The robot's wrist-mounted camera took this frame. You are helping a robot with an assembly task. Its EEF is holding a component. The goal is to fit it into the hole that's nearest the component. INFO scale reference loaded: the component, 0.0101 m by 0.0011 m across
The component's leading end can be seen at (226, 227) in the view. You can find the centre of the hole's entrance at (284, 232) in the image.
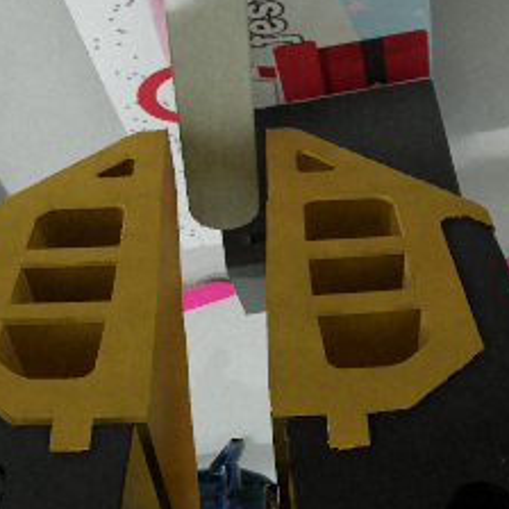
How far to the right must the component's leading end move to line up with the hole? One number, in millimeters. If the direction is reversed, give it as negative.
7.8
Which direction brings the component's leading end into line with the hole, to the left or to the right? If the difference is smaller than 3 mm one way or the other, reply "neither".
right
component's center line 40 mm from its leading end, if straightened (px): (170, 85)
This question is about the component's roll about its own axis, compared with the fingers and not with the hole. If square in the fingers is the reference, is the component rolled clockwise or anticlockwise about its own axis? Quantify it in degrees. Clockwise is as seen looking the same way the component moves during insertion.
anticlockwise, 2°
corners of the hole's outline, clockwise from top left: (247, 233), (319, 220), (321, 231), (249, 244)
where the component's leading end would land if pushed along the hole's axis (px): (232, 242)
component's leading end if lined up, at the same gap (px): (279, 217)
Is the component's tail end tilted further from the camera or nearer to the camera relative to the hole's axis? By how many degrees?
further, 13°
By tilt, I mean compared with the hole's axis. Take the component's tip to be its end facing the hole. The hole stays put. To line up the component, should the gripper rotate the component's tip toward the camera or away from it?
Rotate the tip 13° away from the camera.
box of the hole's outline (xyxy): [247, 220, 321, 244]
